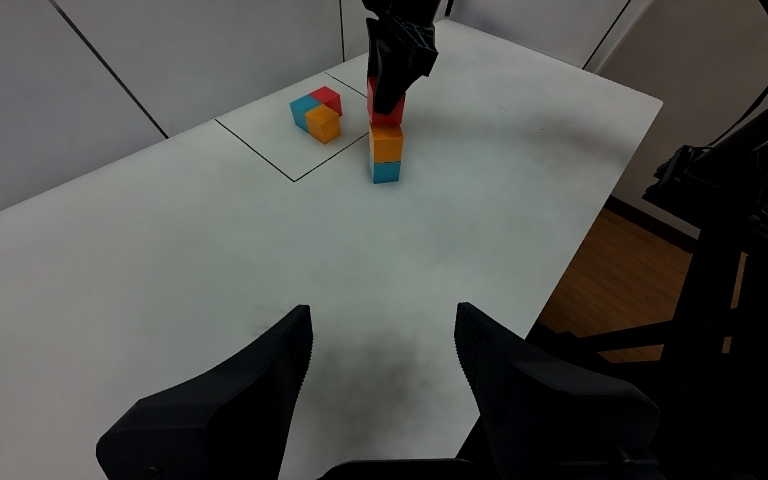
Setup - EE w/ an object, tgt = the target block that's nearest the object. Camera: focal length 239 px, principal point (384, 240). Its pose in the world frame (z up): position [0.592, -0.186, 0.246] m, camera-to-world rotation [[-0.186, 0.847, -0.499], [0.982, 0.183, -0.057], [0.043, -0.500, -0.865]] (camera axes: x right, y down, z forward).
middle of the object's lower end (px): (383, 116)
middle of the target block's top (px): (386, 128)
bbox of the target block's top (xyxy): [368, 118, 404, 139]
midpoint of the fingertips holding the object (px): (376, 102)
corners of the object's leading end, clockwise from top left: (366, 108), (394, 107), (401, 124), (371, 125)
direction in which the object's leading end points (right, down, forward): [-0.09, 0.52, 0.85]
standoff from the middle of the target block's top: 3.6 mm
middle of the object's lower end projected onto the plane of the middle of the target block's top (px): (383, 118)
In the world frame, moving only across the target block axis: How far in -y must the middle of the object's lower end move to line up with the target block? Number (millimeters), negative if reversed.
-7.4
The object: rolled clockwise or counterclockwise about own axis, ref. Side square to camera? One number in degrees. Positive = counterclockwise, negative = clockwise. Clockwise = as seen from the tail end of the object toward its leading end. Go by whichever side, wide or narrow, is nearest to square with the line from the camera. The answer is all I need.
+14
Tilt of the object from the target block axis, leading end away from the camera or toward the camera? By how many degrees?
2 deg toward
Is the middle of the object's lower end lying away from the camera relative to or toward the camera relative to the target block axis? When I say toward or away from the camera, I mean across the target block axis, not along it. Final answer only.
away
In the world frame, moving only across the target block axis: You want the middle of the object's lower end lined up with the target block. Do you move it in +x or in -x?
+x
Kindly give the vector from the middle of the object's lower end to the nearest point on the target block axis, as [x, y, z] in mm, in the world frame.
[21.0, 7.4, 0.0]
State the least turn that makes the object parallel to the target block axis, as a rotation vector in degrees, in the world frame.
[2, 2, 0]
